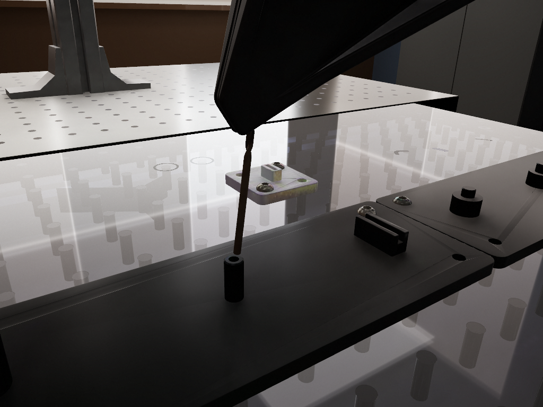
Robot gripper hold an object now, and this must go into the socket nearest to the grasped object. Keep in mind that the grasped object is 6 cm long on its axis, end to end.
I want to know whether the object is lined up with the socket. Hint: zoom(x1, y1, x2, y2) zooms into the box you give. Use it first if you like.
zoom(160, 160, 300, 300)
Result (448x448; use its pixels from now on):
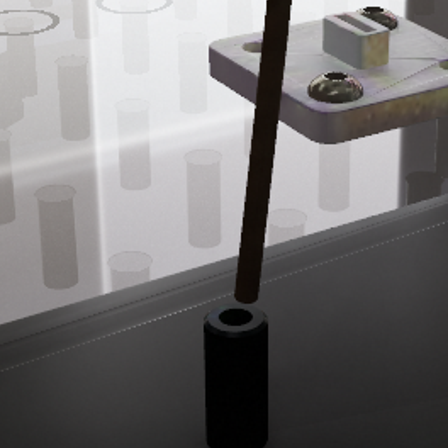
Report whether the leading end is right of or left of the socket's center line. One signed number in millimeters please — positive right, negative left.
1.0
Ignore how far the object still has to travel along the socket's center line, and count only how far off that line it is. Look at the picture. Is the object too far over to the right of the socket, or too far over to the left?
right
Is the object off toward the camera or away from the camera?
toward the camera
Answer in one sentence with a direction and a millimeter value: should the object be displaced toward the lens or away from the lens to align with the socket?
It should be displaced 5.0 mm away from the lens.
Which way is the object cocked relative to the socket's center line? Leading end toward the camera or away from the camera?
toward
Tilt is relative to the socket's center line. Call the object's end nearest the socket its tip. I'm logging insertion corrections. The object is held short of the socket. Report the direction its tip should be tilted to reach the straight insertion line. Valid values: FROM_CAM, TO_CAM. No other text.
FROM_CAM
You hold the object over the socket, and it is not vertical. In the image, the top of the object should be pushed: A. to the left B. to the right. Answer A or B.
A
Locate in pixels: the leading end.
[245, 299]
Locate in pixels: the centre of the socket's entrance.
[235, 317]
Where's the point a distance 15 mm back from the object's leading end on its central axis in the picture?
[262, 151]
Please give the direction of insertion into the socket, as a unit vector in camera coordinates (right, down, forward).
[-0.02, 0.92, 0.40]
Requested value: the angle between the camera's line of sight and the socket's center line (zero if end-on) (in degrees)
59.3°
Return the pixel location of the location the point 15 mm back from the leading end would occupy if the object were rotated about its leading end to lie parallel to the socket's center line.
[244, 157]
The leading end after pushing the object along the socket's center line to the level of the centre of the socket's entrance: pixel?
[246, 343]
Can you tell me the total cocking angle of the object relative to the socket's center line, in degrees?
9.3°
